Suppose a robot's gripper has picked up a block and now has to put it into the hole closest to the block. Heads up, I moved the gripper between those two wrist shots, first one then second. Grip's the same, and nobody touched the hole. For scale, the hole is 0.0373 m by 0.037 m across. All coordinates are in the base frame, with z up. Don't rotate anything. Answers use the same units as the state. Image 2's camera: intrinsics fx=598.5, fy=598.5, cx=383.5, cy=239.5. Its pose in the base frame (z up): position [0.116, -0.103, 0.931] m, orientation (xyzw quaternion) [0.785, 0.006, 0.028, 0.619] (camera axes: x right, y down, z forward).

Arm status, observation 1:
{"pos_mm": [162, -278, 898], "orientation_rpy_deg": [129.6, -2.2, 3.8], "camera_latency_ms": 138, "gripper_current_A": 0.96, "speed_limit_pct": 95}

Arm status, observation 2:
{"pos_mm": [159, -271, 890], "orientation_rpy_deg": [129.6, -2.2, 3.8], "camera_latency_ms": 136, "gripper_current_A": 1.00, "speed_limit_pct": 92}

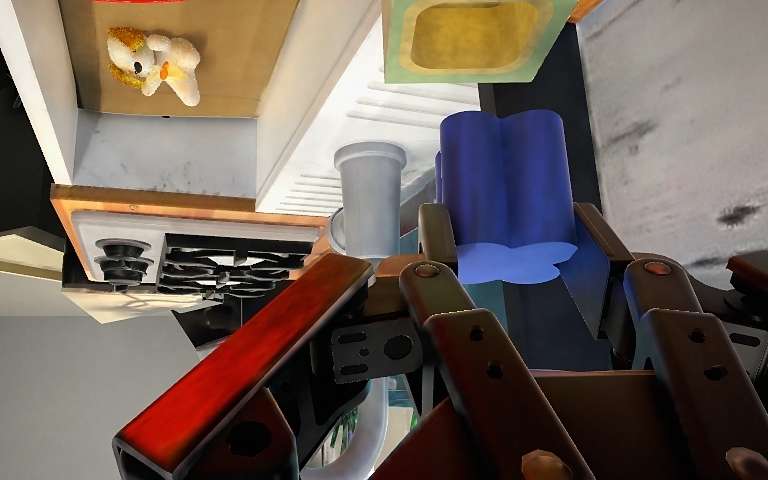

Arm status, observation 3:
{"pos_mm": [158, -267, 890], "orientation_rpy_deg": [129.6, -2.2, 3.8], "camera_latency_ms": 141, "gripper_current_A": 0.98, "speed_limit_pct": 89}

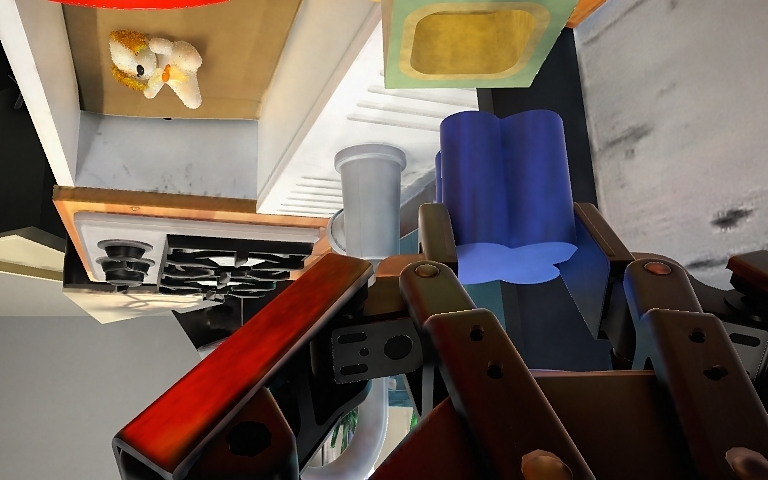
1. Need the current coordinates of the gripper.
[158, -267, 890]
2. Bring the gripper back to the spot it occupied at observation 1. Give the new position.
[162, -278, 898]
